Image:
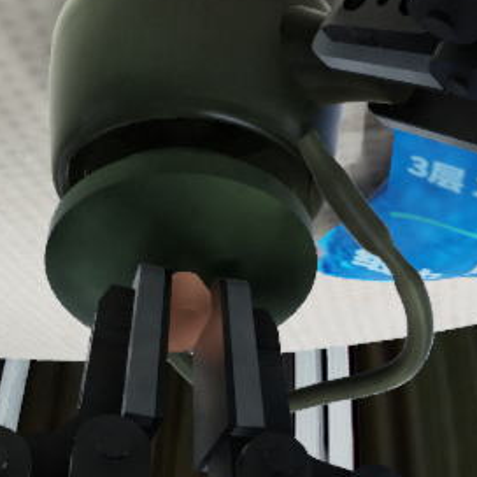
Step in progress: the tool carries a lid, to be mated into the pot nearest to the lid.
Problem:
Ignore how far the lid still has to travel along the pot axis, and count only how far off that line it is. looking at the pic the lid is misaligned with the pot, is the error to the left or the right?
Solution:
to the left

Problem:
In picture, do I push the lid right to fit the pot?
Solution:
Yes

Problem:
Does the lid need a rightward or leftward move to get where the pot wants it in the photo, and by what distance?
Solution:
Rightward, 1.1 mm

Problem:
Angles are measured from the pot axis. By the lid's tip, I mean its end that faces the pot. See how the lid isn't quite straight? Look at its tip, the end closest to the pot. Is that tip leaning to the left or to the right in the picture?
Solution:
Left

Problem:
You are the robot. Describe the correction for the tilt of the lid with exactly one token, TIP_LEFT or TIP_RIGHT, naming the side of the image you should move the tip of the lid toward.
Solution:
TIP_RIGHT

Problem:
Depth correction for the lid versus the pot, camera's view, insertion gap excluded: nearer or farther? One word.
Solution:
farther

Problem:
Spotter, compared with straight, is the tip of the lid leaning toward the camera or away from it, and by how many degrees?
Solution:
Away from the camera, 13.8°

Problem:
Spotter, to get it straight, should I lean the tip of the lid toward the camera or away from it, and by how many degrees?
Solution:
Toward the camera, 13.8°
